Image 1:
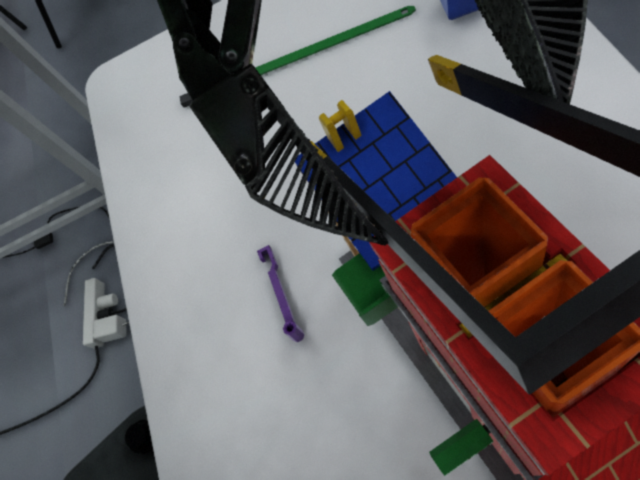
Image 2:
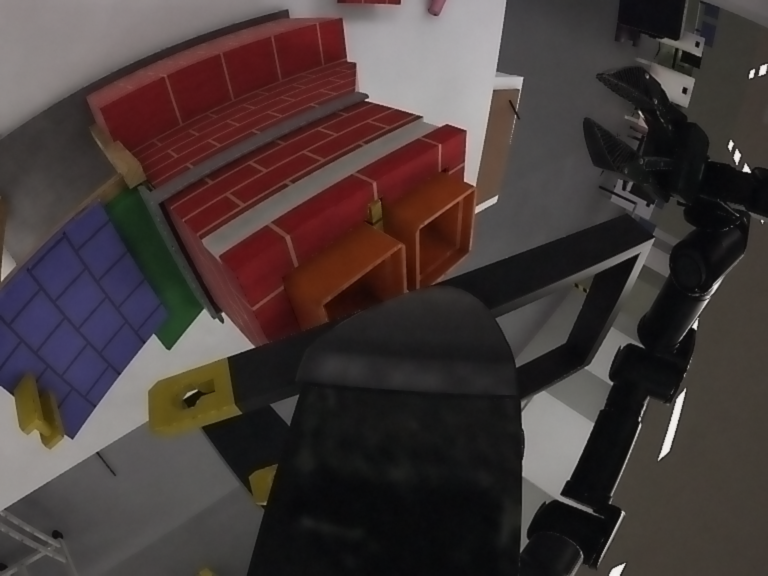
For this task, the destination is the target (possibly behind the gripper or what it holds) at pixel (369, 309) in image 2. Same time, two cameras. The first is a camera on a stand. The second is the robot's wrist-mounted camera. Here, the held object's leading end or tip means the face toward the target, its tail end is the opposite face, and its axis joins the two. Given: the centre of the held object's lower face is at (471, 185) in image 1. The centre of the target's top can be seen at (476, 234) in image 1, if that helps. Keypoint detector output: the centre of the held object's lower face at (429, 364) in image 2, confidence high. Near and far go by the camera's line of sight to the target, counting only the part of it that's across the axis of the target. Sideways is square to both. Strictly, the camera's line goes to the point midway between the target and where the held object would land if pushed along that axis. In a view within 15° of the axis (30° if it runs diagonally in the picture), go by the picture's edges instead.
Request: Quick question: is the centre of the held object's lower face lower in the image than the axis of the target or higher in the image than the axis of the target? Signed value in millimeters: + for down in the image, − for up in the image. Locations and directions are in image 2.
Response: 3.4
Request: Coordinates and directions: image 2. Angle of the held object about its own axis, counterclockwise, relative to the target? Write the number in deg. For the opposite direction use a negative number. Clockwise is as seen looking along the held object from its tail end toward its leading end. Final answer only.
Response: 0
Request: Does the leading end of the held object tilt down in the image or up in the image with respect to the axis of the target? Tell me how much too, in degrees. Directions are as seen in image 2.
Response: 21° up
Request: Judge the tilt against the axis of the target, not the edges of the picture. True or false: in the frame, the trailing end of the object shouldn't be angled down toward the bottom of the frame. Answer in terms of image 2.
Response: True
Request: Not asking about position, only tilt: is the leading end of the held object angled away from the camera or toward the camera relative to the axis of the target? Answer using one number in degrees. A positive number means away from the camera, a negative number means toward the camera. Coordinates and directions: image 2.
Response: 12
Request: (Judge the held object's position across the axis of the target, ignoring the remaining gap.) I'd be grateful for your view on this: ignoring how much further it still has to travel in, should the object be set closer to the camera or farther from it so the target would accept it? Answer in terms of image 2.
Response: farther
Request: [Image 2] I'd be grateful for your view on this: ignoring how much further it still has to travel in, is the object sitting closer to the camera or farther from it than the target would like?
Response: closer
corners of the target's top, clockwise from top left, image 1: (405, 227), (484, 171), (554, 241), (467, 302)
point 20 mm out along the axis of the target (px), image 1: (475, 213)
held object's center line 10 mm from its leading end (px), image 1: (463, 164)
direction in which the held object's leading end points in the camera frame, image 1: [0.44, 0.67, 0.60]
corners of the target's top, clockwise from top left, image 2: (315, 306), (406, 237), (408, 311), (337, 374)
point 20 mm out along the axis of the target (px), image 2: (409, 338)
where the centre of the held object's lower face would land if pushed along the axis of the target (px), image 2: (359, 313)
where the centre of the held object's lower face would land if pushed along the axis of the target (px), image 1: (473, 222)
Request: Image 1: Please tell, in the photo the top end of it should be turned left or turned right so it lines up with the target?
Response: right
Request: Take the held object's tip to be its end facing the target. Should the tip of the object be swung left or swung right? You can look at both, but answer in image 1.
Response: It should be swung left.
